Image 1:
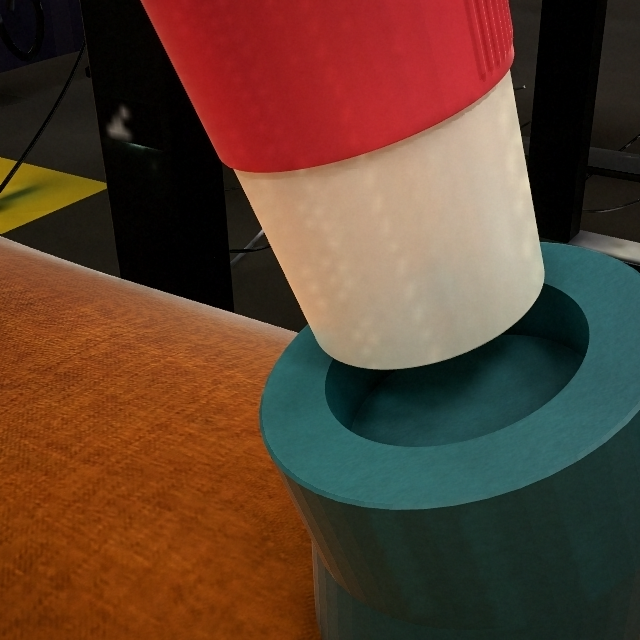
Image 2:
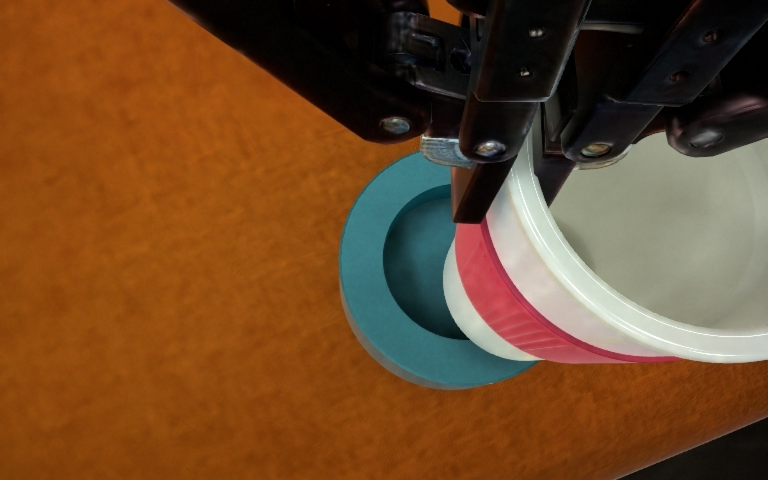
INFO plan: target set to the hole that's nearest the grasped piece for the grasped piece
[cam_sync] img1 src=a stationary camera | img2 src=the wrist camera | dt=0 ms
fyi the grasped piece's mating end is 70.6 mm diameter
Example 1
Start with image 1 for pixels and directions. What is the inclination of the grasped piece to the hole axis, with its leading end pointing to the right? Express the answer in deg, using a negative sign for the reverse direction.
0

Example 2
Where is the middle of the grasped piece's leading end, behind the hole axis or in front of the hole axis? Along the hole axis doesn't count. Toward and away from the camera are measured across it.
Behind
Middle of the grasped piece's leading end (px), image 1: (426, 297)
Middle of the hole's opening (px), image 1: (451, 353)
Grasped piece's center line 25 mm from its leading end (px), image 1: (402, 223)
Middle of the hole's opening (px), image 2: (462, 259)
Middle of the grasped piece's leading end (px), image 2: (519, 282)
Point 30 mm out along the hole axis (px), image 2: (475, 242)
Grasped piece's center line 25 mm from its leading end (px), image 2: (535, 271)
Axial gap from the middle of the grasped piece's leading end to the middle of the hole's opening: 3 mm
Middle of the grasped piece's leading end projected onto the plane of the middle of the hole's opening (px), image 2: (517, 283)
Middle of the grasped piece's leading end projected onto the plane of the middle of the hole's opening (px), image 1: (429, 305)
